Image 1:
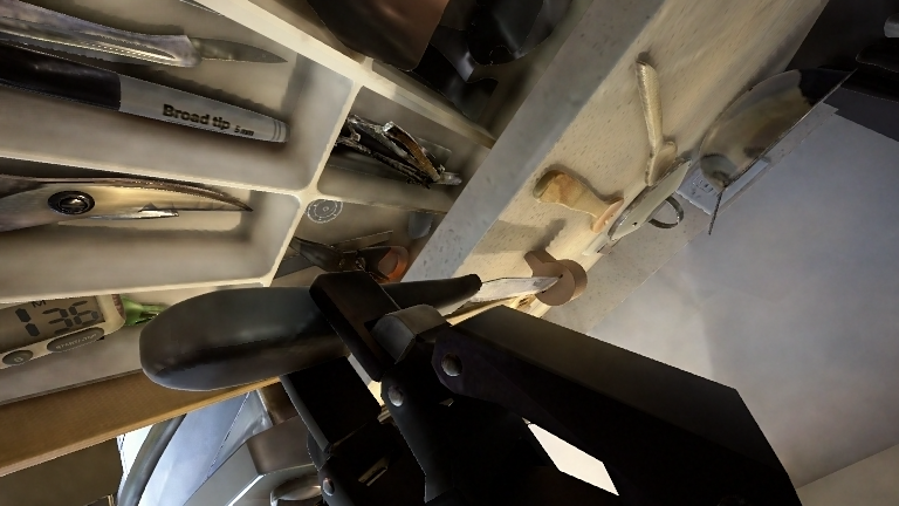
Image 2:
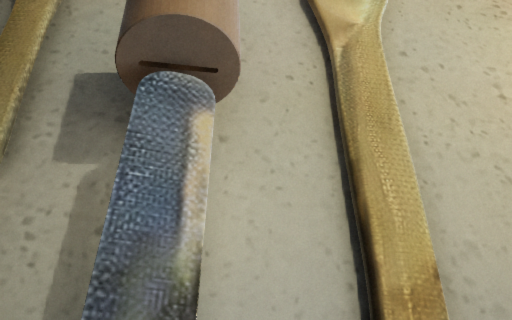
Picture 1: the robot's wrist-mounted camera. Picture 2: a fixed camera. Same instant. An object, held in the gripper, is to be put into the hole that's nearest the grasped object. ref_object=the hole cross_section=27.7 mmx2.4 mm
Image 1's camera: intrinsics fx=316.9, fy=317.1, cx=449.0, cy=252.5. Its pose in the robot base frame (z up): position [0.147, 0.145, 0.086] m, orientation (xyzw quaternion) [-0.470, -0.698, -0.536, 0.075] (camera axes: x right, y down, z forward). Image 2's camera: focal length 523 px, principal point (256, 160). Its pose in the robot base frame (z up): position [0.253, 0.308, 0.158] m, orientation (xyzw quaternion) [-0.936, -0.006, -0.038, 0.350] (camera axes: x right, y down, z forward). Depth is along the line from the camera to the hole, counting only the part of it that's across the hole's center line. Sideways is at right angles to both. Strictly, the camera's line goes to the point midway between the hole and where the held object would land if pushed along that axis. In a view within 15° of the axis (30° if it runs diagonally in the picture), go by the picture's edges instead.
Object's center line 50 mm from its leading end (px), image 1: (530, 288)

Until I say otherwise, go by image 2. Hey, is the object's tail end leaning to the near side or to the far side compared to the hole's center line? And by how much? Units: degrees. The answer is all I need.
Far side, 3°

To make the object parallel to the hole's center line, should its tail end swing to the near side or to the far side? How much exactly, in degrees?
Near side, 3°
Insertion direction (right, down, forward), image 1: [0.59, -0.03, 0.81]
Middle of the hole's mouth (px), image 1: (552, 284)
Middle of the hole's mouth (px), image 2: (178, 67)
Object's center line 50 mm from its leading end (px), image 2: (164, 192)
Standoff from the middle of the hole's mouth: 3.3 mm
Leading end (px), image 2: (178, 73)
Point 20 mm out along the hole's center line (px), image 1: (544, 286)

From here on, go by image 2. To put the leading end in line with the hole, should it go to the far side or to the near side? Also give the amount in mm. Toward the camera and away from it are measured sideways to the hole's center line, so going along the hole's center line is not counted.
Near side, 0.1 mm
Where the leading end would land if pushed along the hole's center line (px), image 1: (551, 284)

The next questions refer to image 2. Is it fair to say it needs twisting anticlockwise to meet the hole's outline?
Yes

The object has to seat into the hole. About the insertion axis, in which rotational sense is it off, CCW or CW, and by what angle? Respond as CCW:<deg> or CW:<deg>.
CW:5
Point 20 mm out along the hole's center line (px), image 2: (175, 106)
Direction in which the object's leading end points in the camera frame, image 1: [0.60, 0.01, 0.80]
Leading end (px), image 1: (550, 284)

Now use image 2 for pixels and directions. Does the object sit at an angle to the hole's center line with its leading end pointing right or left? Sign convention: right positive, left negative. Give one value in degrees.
1

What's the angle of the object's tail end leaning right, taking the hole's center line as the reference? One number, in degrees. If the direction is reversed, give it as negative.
-1
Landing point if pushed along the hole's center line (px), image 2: (179, 67)

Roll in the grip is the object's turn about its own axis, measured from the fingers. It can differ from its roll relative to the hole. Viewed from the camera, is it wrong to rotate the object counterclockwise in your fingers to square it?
No

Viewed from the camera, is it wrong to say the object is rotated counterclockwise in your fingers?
Yes
